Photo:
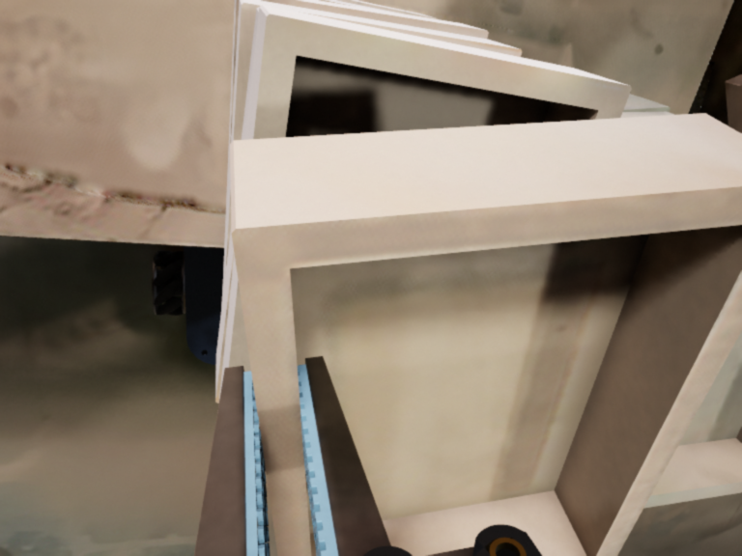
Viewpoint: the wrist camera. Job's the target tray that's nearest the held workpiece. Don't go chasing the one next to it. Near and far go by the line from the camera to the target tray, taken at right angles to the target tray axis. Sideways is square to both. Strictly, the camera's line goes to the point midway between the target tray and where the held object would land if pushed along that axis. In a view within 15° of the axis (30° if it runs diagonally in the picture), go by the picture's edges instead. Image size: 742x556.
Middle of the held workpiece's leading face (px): [449, 367]
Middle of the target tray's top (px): [407, 289]
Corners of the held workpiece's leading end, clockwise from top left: [229, 139], [706, 111], [562, 485], [281, 535]
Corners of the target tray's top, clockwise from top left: [265, 11], [634, 85], [491, 454], [217, 459]
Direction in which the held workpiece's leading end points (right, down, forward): [-0.20, -0.59, 0.78]
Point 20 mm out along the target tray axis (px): [422, 316]
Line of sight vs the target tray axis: 34°
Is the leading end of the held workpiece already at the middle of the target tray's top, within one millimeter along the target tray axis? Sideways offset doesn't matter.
No
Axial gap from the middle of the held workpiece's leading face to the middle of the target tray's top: 0.0378 m
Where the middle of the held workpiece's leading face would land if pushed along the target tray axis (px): [418, 311]
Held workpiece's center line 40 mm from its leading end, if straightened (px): [495, 451]
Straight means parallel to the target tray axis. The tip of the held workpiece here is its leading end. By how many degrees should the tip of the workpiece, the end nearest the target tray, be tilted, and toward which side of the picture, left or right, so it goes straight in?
5° to the left
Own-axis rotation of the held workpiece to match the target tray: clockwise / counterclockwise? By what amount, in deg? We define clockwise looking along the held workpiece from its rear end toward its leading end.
Clockwise, 12°
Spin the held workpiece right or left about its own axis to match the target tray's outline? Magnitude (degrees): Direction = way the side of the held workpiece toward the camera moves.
Right, 12°
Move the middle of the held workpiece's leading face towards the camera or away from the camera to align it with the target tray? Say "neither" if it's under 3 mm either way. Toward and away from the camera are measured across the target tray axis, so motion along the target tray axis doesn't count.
Towards
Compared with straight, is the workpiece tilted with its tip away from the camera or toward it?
It's tilted with its tip toward the camera.
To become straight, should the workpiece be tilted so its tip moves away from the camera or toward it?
It should be tilted so its tip moves away from the camera.
